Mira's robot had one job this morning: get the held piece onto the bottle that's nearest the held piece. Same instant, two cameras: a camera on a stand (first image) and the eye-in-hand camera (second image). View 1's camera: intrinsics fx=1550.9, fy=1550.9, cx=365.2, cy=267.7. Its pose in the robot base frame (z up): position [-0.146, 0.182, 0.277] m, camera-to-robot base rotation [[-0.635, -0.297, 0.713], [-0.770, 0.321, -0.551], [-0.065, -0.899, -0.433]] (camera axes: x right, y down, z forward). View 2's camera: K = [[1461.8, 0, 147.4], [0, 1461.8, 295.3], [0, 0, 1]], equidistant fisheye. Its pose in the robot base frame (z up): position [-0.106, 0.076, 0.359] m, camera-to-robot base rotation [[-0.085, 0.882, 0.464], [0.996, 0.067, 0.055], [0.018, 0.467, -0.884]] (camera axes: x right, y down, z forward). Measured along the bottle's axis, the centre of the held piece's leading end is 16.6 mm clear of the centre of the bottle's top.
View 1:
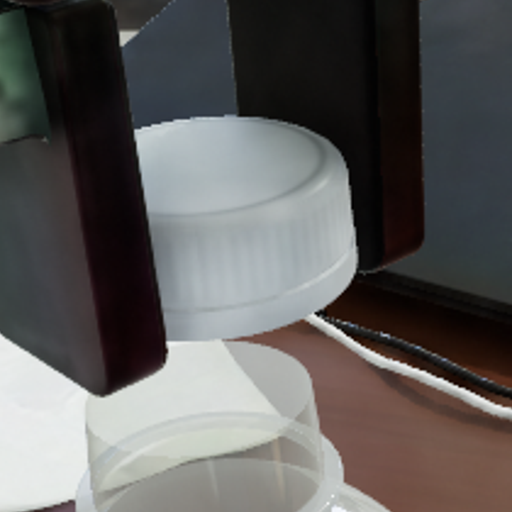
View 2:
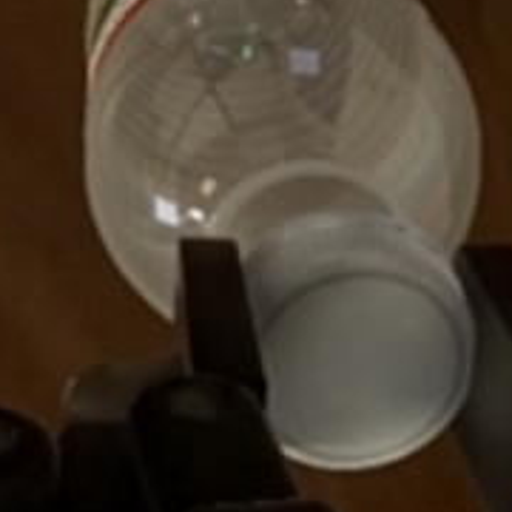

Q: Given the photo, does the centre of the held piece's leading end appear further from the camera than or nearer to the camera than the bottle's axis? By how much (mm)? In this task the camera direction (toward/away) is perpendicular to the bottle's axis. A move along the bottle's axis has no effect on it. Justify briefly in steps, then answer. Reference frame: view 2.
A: View 2: leading end at (342, 320), bottle at (320, 298)
View 1: leading end at (214, 272), bottle at (198, 395)
Let g be the gap along the axis, d the offset away from view 2's camera, and s the offset to the right in view 2
s ≈ 2.0 mm
In view 2 it looks 3.2 mm out along the axis: 0.48 g + 0.87 d - 0.01 s = 3.2
In view 1 it looks 12.0 mm out along the axis: 0.87 g + 0.31 d - 0.39 s = 12.0
Solving: g = 16.6 mm, d = -5.5 mm
Final answer: 5.5 mm nearer

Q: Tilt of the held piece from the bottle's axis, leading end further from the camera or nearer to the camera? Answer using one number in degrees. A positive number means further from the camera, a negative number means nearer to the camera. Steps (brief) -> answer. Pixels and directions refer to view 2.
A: Leading end at (342, 320)
10 mm back along its center line: (355, 361)
If it were straight, that would be at (354, 363)
The difference has a component of 1.6 px nearer to the camera
At about 7.62 px/mm, that's 1.6 / 7.62 = 0.2 mm
Its back end leans asin(0.2 / 10) = 1° that way, so its leading end points further from the camera
Final answer: 1

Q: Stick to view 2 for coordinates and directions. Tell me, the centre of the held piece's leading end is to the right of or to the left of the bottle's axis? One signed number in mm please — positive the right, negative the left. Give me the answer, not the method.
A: 2.0
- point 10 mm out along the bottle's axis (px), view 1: (187, 312)
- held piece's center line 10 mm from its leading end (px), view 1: (204, 180)
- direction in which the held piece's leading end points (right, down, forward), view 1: [0.05, 0.89, 0.45]
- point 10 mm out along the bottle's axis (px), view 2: (330, 336)
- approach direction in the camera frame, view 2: [-0.02, -0.47, 0.88]
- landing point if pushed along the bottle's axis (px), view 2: (325, 257)
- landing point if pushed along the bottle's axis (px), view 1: (231, 414)
